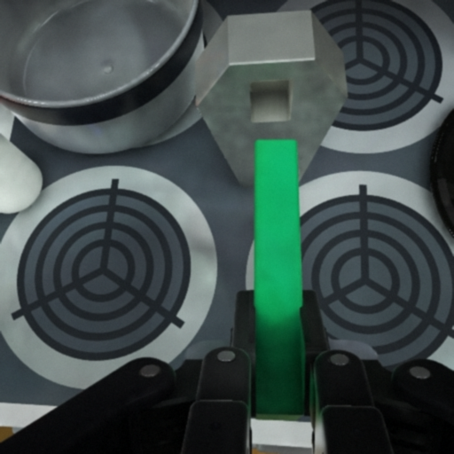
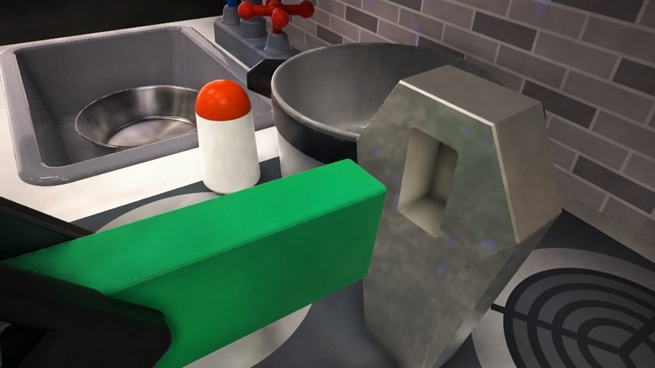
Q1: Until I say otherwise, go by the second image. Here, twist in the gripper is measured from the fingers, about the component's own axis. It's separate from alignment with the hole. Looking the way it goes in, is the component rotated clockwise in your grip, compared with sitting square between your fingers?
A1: Yes
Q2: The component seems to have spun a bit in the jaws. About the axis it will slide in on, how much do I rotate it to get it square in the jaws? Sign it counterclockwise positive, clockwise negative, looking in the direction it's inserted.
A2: 2°
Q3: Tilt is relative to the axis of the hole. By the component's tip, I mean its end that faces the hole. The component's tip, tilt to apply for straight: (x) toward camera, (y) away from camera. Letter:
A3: x
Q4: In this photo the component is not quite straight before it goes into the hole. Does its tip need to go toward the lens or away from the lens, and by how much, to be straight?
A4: Toward the lens, 2°
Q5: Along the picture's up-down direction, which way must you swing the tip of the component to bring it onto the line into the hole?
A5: Upward
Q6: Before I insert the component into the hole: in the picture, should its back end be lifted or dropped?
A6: Dropped
